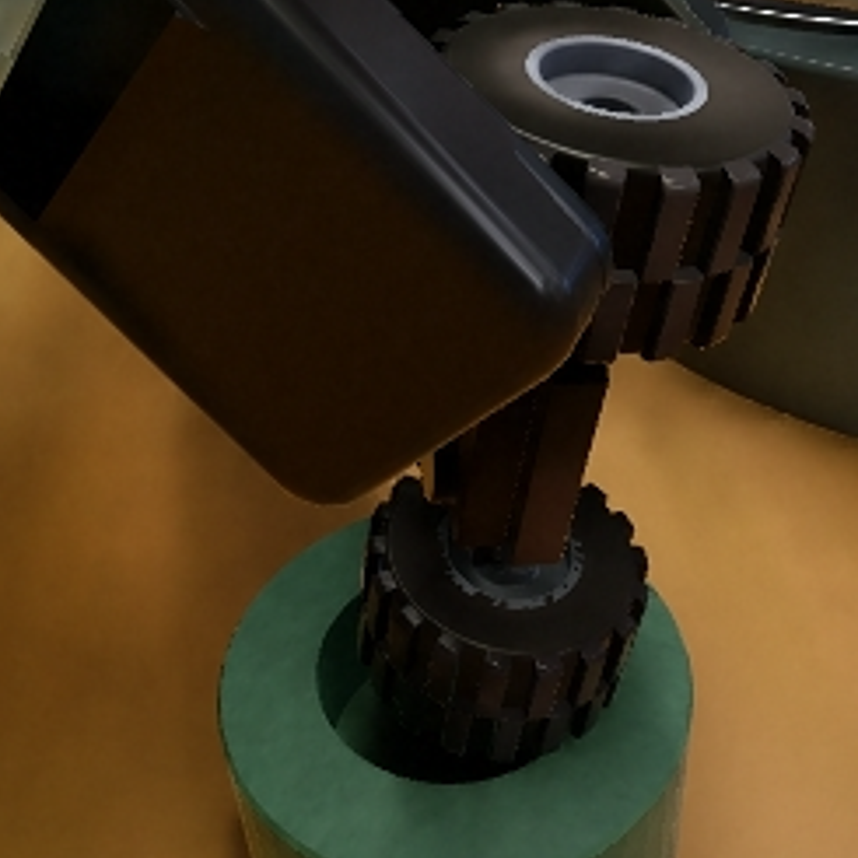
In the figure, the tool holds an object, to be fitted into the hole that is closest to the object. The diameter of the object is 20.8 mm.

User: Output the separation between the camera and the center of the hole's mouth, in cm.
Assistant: 9.4 cm
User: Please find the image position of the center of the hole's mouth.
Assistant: (452, 661)
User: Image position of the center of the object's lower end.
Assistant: (487, 643)
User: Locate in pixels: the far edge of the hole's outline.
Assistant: (447, 561)
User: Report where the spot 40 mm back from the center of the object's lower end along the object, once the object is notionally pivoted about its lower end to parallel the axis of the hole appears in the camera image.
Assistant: (466, 187)
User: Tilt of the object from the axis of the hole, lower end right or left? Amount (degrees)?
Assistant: left, 9 degrees
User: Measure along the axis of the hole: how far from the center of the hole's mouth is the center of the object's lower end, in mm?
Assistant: 2.4 mm
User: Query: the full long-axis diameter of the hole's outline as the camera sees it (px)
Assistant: 273 px
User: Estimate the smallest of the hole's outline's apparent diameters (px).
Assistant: 222 px
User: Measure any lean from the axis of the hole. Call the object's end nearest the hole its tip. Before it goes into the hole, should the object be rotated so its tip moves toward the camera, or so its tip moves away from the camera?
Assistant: It should be rotated so its tip moves toward the camera.
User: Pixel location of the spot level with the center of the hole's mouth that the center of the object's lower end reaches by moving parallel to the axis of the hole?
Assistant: (488, 663)
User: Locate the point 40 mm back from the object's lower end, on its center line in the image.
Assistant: (584, 215)
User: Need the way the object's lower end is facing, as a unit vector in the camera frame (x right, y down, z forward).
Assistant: [-0.10, 0.78, 0.61]
